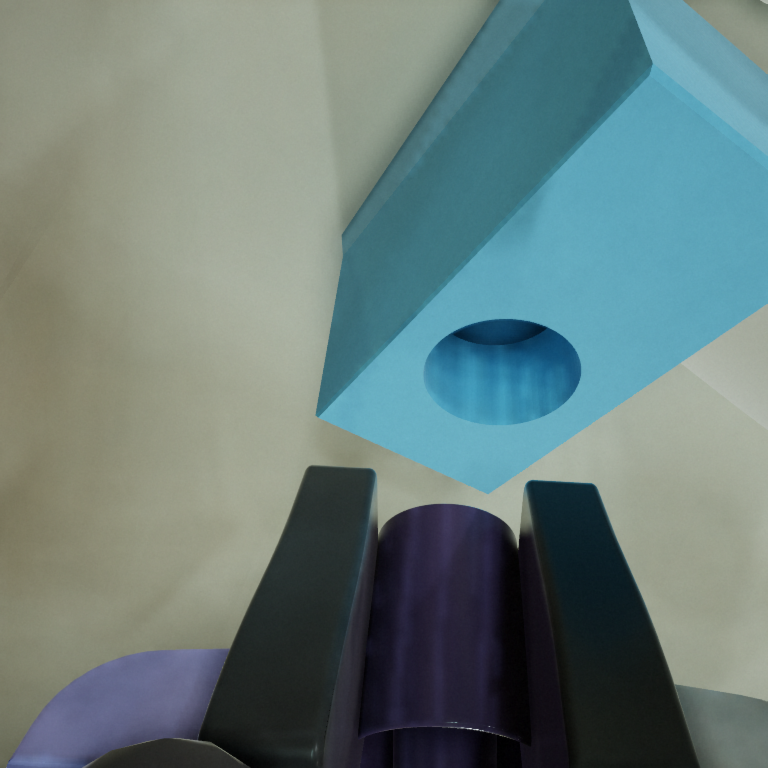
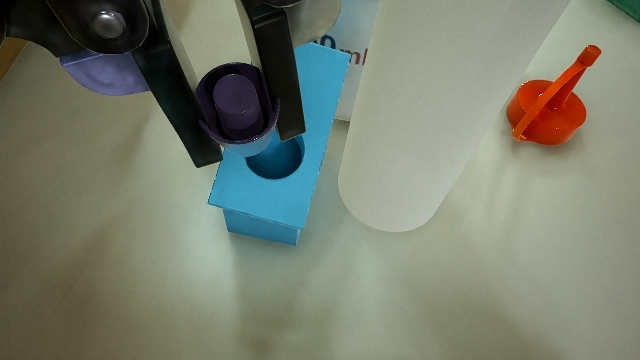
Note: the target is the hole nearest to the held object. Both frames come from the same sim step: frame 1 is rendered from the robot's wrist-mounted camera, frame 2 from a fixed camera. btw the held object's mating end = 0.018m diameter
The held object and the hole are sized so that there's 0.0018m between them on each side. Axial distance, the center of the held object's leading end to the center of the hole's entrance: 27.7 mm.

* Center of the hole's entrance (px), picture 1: [501, 376]
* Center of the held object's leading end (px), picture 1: [446, 541]
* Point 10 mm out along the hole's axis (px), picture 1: [503, 432]
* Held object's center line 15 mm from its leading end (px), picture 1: [445, 674]
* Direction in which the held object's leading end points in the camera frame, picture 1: [0.07, -0.72, 0.69]
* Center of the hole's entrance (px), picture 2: [273, 148]
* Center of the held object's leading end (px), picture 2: [245, 129]
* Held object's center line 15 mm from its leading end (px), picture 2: [240, 113]
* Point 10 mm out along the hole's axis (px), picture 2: [273, 142]
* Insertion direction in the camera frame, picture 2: [-0.11, 0.11, 0.99]
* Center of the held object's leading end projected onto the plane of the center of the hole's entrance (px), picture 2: [251, 148]
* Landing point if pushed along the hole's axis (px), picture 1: [449, 362]

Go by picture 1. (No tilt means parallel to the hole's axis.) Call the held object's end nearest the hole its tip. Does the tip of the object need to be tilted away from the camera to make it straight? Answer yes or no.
no

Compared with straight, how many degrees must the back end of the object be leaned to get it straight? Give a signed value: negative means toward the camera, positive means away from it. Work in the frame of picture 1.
+1.6°

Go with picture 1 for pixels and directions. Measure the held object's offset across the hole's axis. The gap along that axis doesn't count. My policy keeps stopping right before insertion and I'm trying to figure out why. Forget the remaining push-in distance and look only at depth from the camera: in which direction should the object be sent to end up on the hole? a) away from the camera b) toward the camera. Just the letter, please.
a

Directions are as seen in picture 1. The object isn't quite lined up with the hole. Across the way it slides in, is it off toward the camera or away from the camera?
toward

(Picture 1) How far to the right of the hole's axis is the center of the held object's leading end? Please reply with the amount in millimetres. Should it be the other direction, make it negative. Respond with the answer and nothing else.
-7.0

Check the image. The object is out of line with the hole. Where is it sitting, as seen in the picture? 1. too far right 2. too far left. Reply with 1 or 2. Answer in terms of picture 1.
2
